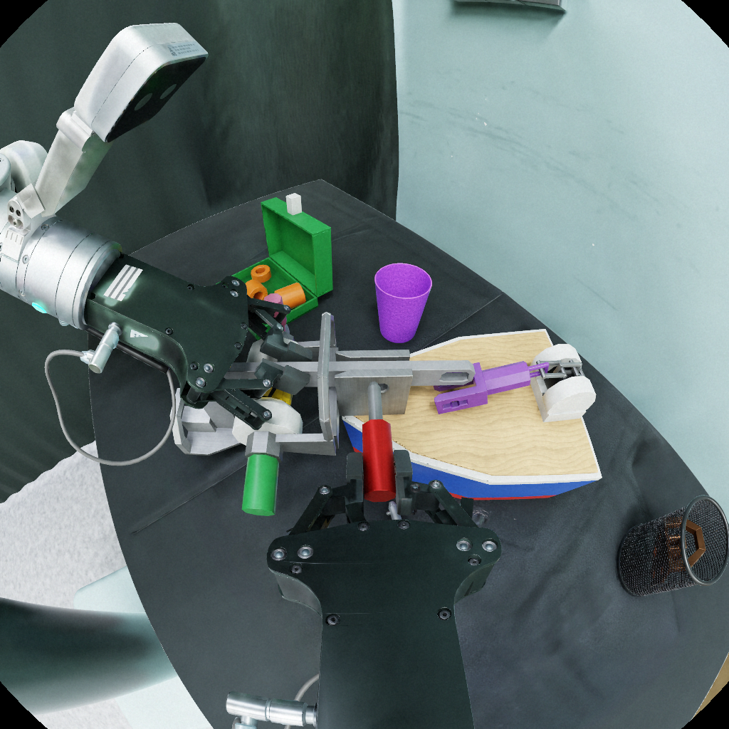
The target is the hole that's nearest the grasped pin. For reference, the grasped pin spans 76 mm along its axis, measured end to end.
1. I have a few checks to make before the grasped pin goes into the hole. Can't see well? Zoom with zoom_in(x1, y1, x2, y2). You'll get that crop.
zoom_in(340, 340, 440, 440)
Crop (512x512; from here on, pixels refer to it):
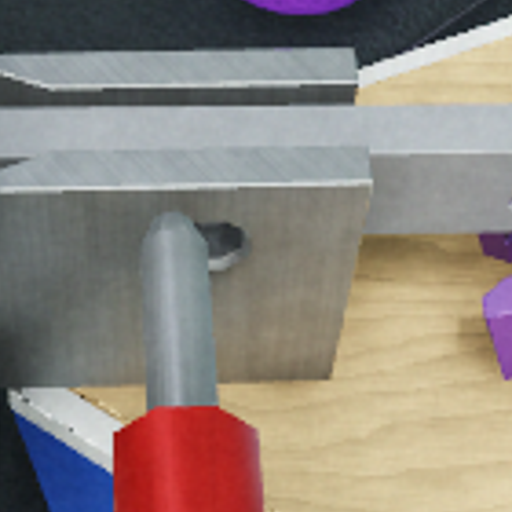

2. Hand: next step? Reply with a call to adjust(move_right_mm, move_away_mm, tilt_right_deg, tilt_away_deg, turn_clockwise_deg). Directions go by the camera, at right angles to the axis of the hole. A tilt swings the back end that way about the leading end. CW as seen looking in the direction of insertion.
adjust(4.6, 10.5, -1, 7, 0)

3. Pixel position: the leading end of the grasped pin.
(171, 221)

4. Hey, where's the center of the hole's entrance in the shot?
(209, 245)

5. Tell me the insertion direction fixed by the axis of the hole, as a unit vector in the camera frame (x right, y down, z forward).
[-0.02, -0.80, 0.60]

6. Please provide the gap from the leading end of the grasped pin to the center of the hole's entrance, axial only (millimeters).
3.0 mm

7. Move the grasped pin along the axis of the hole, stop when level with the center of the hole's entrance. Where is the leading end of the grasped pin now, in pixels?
(170, 201)

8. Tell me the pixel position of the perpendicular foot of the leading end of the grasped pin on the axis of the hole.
(210, 264)

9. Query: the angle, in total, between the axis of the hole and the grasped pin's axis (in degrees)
7.4°
